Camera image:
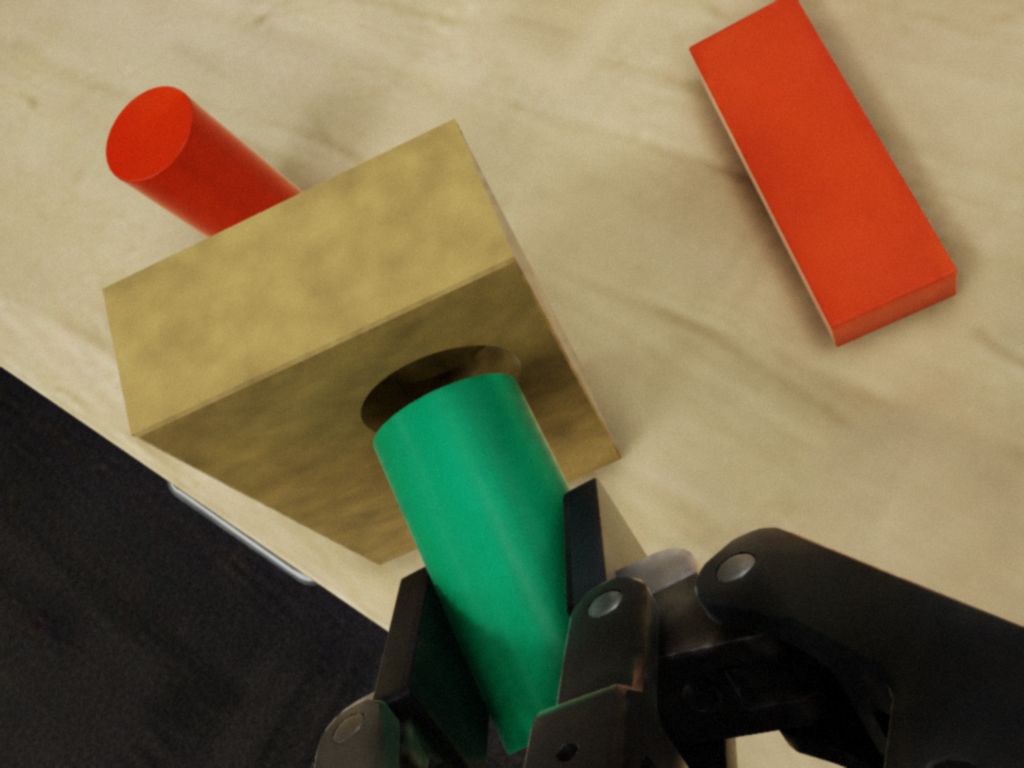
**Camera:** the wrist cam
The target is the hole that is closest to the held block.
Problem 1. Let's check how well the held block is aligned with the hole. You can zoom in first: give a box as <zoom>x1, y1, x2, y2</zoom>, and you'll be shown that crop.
<zoom>160, 120, 710, 670</zoom>
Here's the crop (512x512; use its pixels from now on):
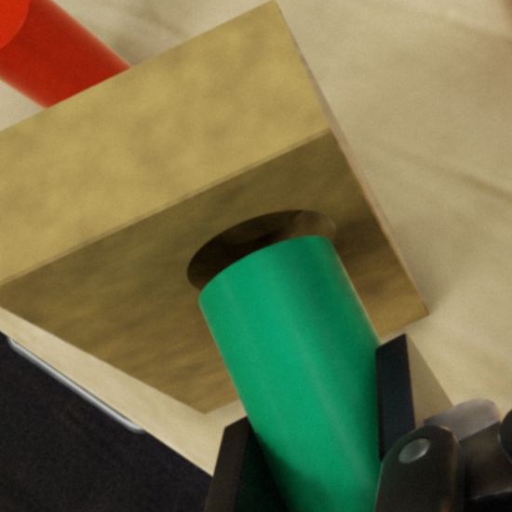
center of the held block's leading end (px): x=265, y=273
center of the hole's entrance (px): x=262, y=254
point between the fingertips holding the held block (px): x=342, y=419
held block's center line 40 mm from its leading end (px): x=350, y=456
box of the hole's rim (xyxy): [187, 209, 335, 294]
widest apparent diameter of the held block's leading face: 146 px
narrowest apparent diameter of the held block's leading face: 46 px
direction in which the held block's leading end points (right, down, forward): [-0.42, -0.85, 0.32]
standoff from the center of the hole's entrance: 4.1 mm
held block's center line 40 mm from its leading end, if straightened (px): x=332, y=459
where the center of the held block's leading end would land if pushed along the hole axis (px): x=259, y=256
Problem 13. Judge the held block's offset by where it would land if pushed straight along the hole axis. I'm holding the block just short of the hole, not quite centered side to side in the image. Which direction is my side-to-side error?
Leftward.
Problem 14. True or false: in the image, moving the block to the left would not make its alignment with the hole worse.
False
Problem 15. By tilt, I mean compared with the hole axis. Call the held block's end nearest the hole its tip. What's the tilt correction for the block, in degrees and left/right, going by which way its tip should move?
5° right
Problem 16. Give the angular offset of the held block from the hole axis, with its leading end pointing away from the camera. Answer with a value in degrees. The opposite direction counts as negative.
-7
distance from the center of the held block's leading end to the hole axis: 0.8 mm
